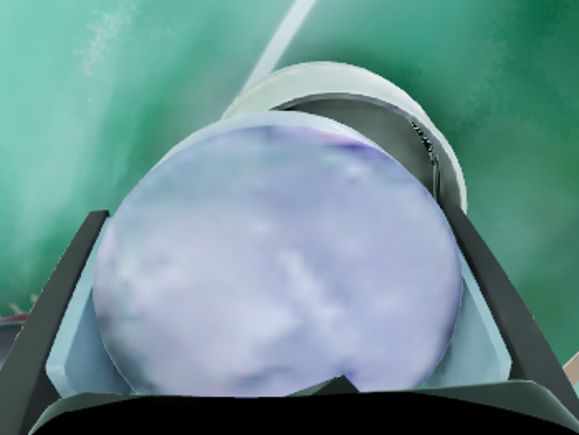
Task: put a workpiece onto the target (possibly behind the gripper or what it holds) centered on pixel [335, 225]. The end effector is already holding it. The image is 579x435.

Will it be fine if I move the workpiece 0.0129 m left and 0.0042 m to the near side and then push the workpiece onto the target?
Not yet. That move goes the wrong way. Tilt the workpiece's rear end 2.2 degrees left and 4.4 degrees to the far side, pivoting on its leading end. Shift the workpiece 0.0129 m right and 0.0042 m to the near side. Then push it straight on.

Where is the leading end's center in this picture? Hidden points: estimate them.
(276, 268)

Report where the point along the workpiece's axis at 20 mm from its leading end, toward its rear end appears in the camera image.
(280, 325)

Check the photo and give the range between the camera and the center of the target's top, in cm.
9.4 cm

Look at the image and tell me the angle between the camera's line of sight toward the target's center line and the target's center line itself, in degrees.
26.8 degrees

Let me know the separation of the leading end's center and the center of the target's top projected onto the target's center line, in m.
0.0078 m

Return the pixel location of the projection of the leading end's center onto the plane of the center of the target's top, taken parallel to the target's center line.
(276, 249)

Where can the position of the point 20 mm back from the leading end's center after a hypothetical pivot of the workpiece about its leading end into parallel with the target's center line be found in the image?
(276, 333)
